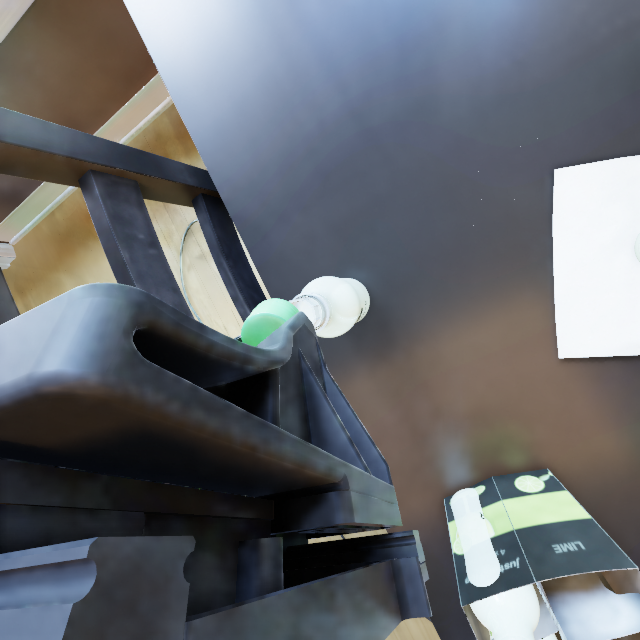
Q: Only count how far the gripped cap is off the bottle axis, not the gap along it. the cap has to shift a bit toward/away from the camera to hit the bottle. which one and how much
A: toward, 2 mm

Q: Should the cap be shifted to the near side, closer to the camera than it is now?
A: Yes

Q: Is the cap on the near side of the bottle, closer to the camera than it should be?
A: No

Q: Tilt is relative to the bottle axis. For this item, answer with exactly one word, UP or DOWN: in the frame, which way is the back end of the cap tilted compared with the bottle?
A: DOWN

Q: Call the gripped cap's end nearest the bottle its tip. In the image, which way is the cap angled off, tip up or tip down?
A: Tip up

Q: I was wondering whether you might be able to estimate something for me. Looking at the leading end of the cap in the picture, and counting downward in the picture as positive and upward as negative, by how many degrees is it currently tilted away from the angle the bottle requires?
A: -18°
